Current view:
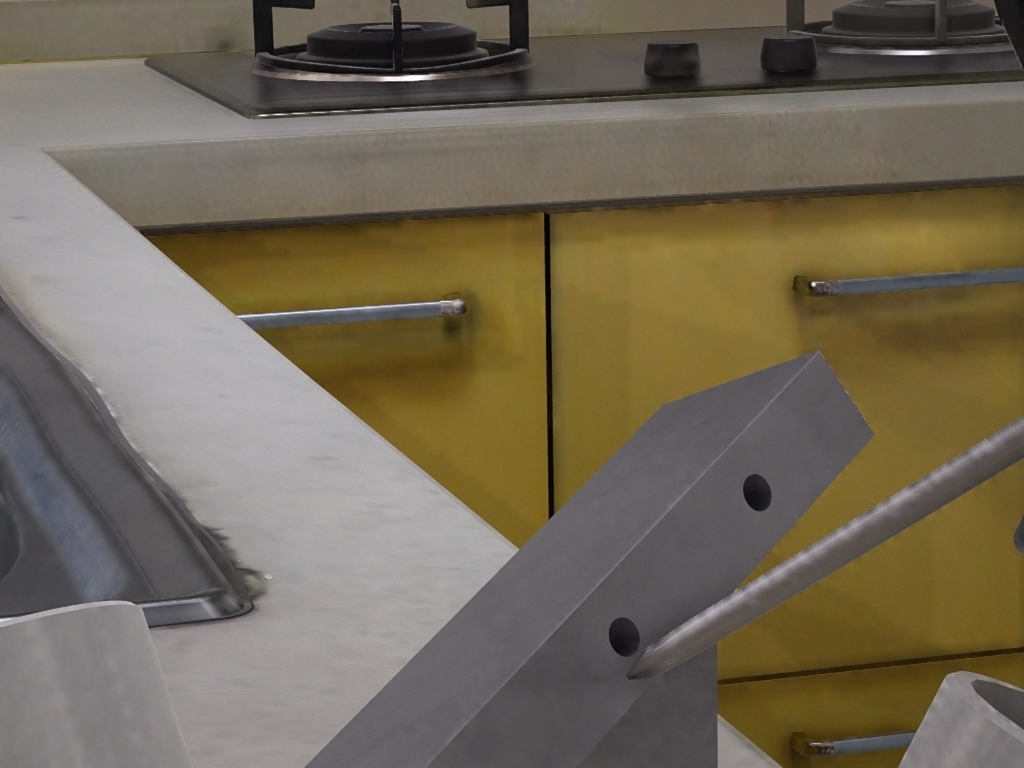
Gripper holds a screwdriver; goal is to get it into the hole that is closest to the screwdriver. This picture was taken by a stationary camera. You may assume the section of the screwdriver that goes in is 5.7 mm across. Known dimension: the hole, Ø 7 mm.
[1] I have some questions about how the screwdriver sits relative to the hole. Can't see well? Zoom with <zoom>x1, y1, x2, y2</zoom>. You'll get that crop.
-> <zoom>580, 588, 760, 768</zoom>
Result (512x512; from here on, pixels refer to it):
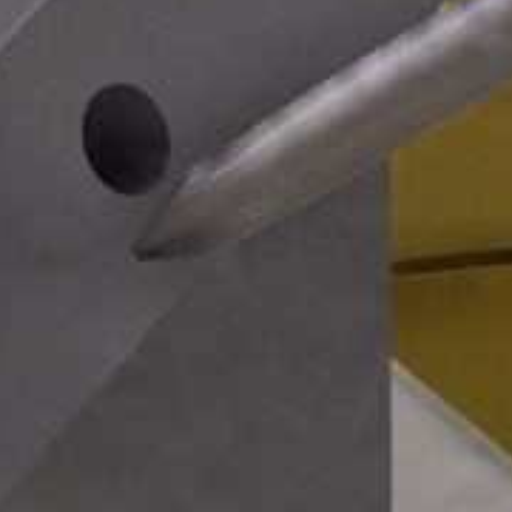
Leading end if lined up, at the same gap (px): (154, 132)
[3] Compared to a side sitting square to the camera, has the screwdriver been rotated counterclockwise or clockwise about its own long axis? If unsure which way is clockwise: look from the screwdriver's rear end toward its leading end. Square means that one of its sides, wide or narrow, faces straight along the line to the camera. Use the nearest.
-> Counterclockwise
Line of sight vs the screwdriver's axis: 60 deg
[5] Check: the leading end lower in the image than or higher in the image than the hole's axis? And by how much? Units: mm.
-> Lower, 7 mm
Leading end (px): (136, 252)
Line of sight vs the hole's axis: 41 deg
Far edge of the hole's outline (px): (168, 129)
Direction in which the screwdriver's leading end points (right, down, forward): [-0.72, 0.50, 0.48]
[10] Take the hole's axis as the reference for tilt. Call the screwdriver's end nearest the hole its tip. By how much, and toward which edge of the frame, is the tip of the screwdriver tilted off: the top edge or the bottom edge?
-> 15° toward the bottom edge
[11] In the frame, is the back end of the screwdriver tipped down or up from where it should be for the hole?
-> up
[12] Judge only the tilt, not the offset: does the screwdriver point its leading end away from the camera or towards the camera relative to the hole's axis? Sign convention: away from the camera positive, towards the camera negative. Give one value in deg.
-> -18
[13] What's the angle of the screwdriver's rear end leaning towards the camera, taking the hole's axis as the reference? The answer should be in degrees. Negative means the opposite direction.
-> -18
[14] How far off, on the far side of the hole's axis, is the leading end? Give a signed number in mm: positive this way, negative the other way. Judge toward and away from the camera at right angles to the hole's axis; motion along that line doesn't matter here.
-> -4
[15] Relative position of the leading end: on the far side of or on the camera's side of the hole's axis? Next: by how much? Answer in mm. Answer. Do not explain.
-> Camera's side, 4 mm
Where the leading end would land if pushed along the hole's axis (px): (108, 259)
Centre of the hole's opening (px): (125, 139)
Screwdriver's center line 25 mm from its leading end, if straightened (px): (408, 186)
